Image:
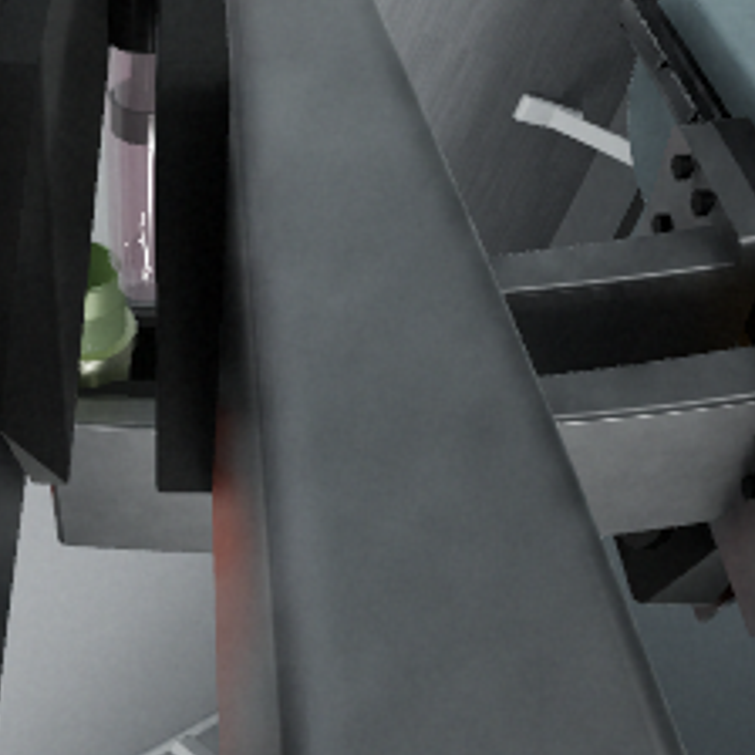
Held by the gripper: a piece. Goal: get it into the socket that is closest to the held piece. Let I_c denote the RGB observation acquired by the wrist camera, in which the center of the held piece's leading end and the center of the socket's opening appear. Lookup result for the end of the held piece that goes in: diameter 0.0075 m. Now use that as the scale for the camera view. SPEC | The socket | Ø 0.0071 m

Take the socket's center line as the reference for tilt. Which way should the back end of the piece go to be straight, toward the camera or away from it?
Toward the camera, by 5.3°.

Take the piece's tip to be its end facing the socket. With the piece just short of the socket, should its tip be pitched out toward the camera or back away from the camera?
Back away from the camera

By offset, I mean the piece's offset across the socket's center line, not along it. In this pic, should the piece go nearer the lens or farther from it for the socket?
Farther

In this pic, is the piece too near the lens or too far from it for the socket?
Too near

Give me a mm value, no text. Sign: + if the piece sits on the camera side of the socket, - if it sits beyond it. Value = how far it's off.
8.2

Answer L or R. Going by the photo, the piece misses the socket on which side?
R
